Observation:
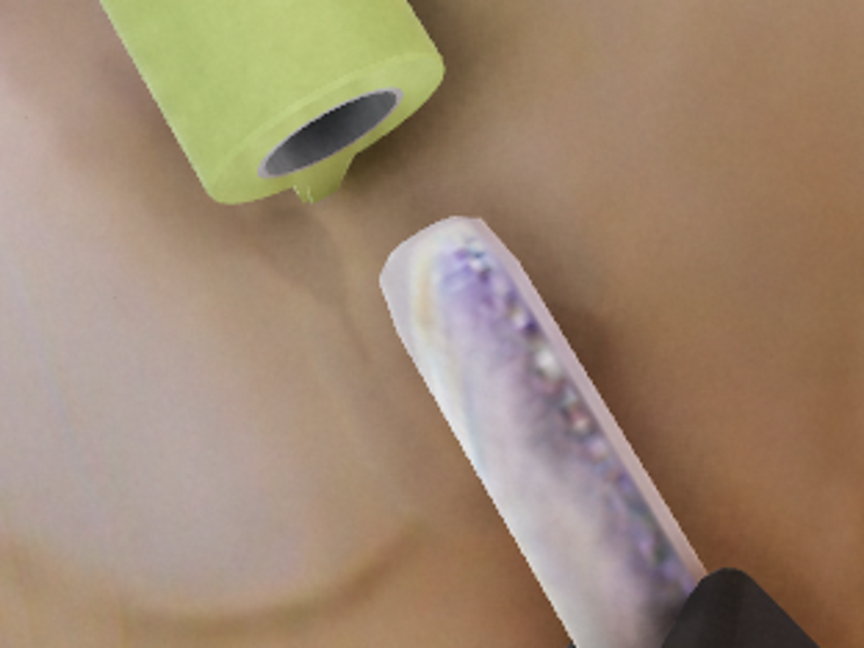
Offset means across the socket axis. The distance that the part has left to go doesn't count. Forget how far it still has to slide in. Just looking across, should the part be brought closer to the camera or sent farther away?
farther away
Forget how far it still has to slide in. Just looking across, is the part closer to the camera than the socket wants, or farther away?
closer
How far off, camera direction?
2.9 mm too close to the camera.
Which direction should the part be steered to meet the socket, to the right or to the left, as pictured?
It should be steered to the left.
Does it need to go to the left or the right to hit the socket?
left
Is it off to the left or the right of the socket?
right
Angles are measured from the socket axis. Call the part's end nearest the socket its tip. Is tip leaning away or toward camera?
away
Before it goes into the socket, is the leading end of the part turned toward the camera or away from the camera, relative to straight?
away
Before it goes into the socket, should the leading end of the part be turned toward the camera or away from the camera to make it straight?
toward
